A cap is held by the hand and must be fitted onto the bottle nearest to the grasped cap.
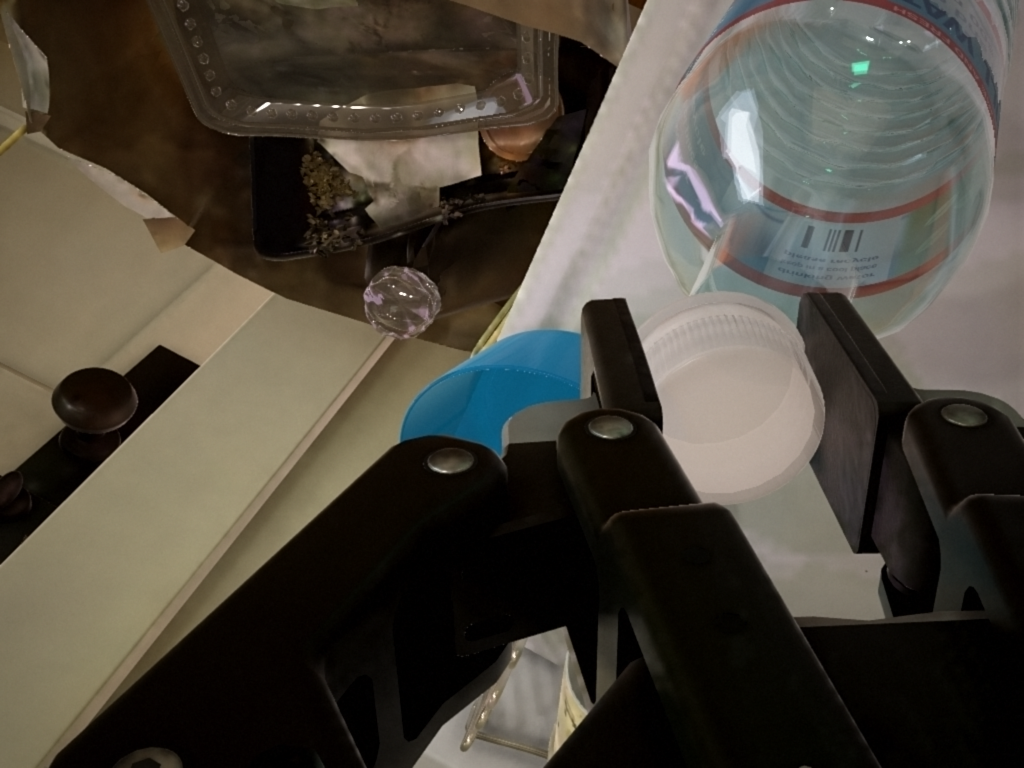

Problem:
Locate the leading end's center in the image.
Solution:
x=711, y=376
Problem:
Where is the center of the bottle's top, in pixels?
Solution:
x=762, y=324
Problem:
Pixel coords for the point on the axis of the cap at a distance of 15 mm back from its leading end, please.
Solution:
x=730, y=431
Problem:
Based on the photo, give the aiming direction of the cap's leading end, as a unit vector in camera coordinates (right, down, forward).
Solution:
[-0.02, -0.51, 0.86]
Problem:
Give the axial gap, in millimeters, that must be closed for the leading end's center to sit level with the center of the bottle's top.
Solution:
15.6 mm
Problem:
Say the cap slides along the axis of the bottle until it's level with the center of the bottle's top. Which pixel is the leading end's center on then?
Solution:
x=734, y=320
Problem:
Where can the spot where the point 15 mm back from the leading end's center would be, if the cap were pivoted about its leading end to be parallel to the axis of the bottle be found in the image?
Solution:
x=687, y=438
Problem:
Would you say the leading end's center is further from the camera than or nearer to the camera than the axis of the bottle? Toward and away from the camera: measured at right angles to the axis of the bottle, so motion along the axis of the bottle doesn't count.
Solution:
Further
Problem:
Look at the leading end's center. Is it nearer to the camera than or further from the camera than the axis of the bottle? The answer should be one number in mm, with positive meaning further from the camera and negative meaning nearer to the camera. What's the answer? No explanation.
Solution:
1.1
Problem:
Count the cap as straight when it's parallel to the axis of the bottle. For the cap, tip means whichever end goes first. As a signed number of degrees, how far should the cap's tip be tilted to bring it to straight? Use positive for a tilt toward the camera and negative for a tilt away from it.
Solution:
+12°
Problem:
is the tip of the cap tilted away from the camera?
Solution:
yes
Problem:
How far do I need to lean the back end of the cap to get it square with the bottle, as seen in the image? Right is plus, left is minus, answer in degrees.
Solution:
-20°
